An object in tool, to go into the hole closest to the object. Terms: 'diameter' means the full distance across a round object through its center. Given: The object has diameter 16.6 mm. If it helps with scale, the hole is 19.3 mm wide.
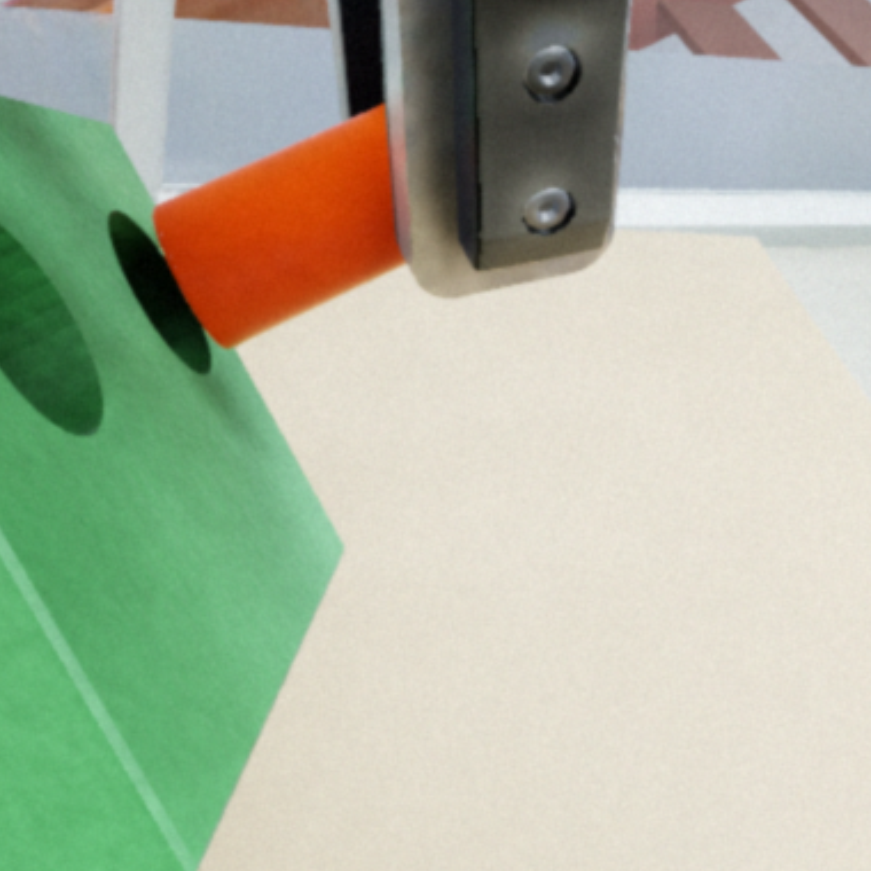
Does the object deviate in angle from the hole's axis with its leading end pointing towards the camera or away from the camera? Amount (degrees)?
towards, 3 deg

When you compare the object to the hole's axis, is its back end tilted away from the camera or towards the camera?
away

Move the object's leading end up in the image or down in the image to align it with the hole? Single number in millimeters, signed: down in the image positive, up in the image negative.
-0.1

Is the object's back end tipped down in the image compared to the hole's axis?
yes

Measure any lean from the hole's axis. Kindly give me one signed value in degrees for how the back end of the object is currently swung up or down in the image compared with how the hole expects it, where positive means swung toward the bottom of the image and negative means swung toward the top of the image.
+2°
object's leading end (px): (189, 279)
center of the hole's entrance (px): (161, 293)
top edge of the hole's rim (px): (113, 210)
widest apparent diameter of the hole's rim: 188 px
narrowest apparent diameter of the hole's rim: 46 px
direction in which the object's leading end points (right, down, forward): [-0.90, 0.43, -0.10]
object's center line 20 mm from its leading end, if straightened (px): (360, 191)
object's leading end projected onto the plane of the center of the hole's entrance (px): (162, 293)
